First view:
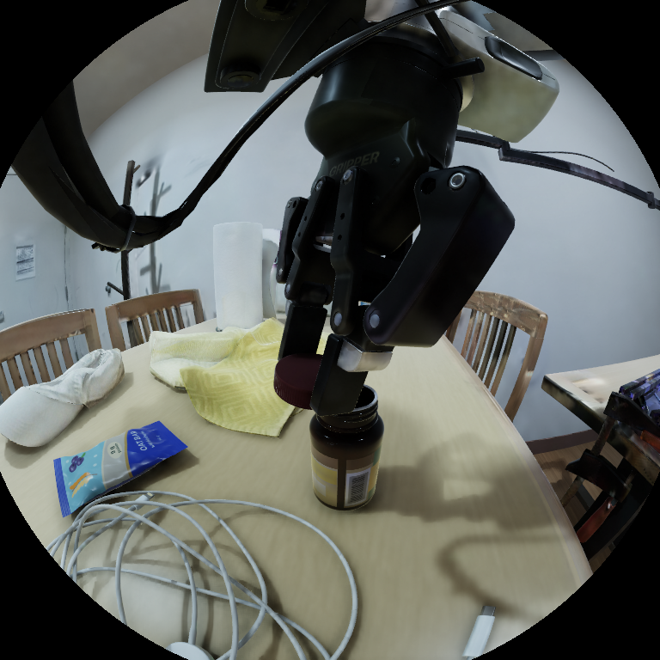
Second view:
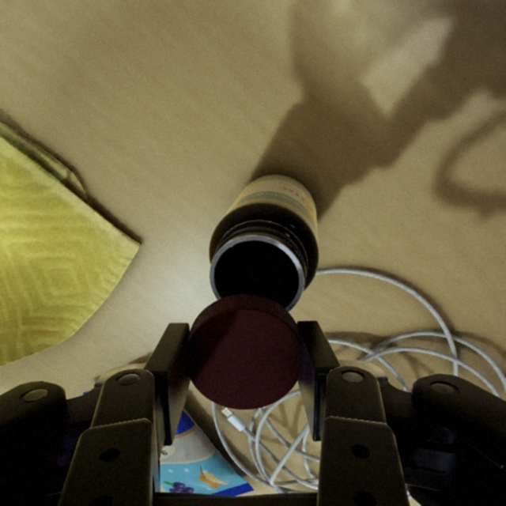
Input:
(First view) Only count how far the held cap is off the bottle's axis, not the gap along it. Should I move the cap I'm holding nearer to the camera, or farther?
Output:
I should move it farther.
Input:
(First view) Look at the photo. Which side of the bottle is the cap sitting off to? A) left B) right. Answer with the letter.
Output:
A
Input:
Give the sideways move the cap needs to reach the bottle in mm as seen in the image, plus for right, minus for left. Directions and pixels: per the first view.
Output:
+20.3 mm
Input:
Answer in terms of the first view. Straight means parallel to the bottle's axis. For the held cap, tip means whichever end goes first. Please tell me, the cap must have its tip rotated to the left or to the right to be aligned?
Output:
To the right.
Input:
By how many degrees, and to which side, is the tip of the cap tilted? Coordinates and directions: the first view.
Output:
8° to the left
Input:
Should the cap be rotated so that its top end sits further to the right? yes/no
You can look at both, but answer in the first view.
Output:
no
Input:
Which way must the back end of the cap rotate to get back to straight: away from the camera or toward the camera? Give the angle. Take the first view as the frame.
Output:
Away from the camera, 6°
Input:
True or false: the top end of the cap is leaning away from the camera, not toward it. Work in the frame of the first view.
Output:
False
